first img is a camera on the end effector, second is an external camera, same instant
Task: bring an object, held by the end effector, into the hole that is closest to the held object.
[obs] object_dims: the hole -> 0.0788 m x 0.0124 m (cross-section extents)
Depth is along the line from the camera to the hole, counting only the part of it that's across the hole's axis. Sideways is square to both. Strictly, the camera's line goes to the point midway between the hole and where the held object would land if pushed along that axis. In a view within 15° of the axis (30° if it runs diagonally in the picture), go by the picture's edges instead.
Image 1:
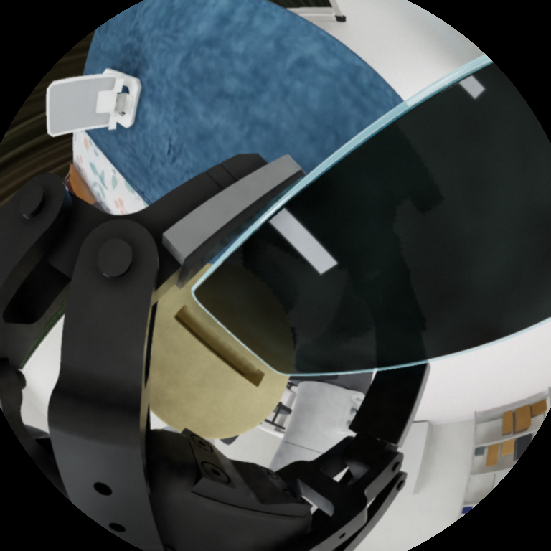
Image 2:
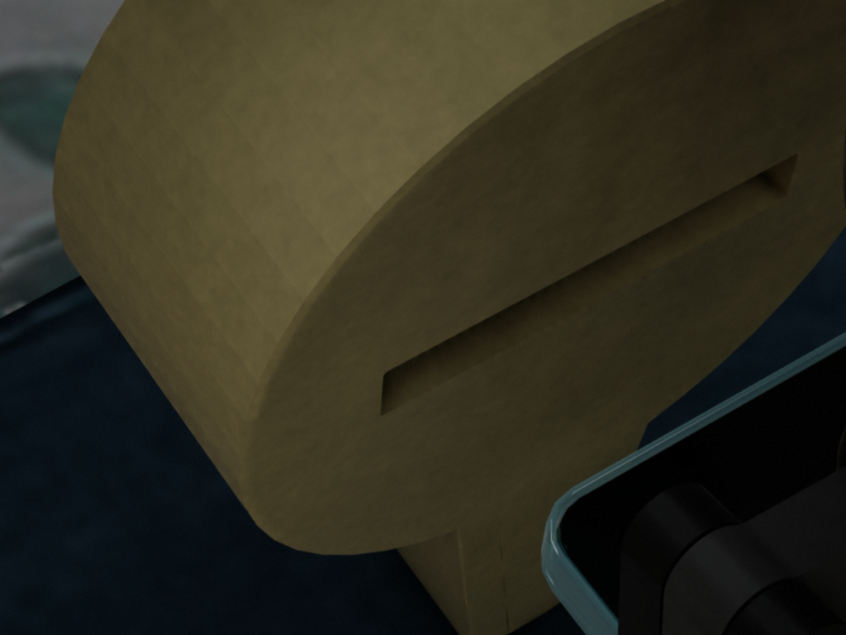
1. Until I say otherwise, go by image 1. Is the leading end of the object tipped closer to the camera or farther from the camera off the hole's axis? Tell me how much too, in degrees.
1 degree farther

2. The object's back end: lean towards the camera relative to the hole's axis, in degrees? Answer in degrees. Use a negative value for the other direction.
1

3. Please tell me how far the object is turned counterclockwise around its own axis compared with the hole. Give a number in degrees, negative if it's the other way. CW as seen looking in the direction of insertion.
-1

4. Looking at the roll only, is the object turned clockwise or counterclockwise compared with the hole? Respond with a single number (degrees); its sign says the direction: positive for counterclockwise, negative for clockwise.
-1

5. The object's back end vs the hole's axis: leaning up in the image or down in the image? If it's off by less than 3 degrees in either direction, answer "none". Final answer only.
none

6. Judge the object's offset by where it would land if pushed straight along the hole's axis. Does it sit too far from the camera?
Yes.

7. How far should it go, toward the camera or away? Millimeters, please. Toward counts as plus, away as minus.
+1.3 mm

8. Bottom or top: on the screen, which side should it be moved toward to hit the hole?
bottom

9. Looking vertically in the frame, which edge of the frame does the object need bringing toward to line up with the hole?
The bottom edge
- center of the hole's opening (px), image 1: (222, 349)
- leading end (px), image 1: (240, 333)
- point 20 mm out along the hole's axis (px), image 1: (235, 347)
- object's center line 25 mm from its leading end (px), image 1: (264, 326)
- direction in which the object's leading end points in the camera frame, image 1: [-0.61, 0.35, 0.72]
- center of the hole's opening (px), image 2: (593, 281)
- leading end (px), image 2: (721, 415)
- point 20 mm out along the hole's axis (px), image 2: (670, 374)
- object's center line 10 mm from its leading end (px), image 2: (761, 462)
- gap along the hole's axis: 0.0274 m
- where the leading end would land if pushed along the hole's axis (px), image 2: (616, 289)
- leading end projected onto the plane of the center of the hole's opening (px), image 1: (221, 338)
